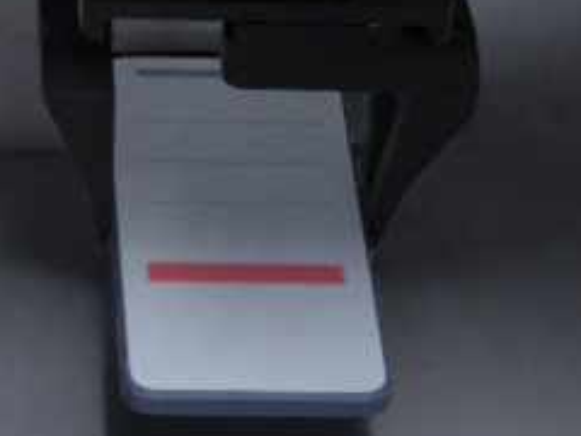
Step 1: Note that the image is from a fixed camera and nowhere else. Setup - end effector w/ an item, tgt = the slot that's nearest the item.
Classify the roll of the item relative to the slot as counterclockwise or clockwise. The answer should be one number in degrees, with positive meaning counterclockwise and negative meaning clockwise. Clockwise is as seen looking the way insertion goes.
-2
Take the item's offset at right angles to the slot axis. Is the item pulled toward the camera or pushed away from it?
pulled
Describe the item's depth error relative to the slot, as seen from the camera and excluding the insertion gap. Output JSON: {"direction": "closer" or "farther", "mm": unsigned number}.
{"direction": "closer", "mm": 2.7}
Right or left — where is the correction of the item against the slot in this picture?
Left
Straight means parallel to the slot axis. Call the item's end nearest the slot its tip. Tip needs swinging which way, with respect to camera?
Away from the camera.
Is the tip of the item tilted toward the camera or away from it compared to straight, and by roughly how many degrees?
Toward the camera, 2°
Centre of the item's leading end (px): (218, 66)
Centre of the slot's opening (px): (213, 64)
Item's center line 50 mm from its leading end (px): (230, 163)
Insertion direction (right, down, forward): [-0.02, -0.55, 0.83]
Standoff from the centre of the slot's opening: 5.4 mm
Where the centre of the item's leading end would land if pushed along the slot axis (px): (217, 56)
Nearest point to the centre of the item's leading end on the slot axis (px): (214, 74)
